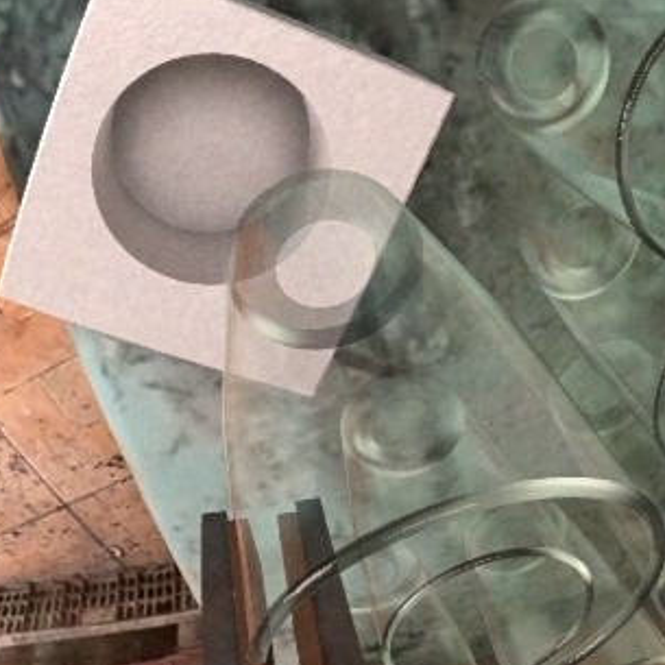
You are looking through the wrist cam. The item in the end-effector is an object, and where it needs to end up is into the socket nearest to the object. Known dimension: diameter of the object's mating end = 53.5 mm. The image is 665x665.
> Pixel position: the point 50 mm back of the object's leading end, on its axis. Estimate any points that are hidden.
[373, 384]
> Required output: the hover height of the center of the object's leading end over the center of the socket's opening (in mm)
10.7 mm
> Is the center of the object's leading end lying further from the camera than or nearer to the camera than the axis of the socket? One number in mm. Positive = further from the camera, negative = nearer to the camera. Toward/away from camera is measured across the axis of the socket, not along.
+22.8
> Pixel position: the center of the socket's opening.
[211, 174]
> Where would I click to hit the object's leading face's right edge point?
[410, 230]
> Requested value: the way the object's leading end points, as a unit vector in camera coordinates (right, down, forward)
[-0.23, -0.43, 0.87]
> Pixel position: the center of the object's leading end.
[321, 253]
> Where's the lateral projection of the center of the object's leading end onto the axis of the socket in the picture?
[211, 186]
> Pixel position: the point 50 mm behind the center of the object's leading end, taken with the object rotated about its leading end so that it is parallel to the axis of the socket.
[361, 355]
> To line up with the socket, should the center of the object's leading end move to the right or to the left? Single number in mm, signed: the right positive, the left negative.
-21.6
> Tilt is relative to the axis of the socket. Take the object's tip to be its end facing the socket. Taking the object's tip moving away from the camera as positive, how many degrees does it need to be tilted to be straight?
9°
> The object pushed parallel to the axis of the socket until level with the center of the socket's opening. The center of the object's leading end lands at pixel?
[315, 237]
